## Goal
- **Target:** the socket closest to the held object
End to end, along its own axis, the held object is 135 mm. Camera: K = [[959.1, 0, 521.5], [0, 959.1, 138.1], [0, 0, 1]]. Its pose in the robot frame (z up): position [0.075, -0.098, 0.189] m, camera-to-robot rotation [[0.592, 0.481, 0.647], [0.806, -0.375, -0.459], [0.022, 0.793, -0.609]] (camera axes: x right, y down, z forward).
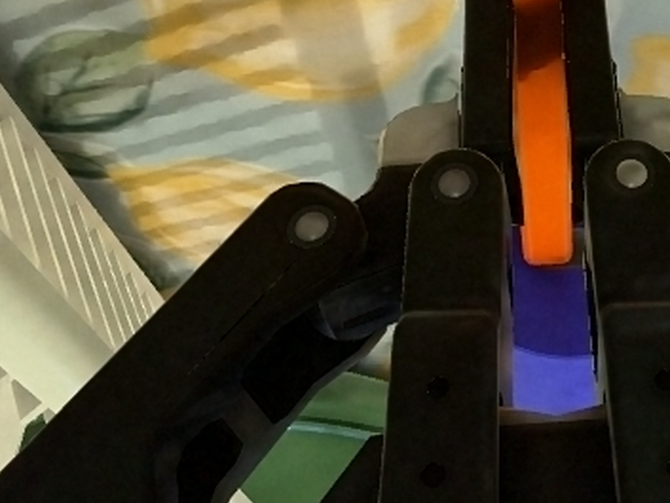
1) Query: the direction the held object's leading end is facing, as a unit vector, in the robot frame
[0.83, -0.55, 0.00]
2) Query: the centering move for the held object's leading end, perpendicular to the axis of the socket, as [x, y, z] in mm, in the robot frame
[2.6, 3.9, -1.9]
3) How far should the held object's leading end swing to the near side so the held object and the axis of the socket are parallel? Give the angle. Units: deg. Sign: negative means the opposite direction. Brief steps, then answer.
Leading end at (547, 254)
50 mm back along its center line: (541, 117)
If it were straight, that would be at (541, 118)
The difference has a component of 0.5 px to the far side
At about 4.17 px/mm, that's 0.5 / 4.17 = 0.1 mm
Its tail end leans asin(0.1 / 50) = 0° that way
=> 0
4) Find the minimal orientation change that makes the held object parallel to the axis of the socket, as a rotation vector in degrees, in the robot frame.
[0, 0, 0]
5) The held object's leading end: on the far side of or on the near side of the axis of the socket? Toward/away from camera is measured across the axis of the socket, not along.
Near side
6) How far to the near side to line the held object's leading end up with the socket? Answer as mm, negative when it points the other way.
-2.0
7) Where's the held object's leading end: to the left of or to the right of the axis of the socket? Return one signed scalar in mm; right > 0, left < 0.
-4.6
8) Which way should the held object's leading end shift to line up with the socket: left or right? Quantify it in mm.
4.6 mm right
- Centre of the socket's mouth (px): (567, 248)
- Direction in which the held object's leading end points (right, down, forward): [0.05, 0.61, 0.79]
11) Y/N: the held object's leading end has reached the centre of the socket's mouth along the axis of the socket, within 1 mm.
Yes
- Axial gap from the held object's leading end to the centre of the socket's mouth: 0.6 mm
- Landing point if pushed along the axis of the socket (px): (547, 256)
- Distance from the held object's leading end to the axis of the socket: 5.0 mm
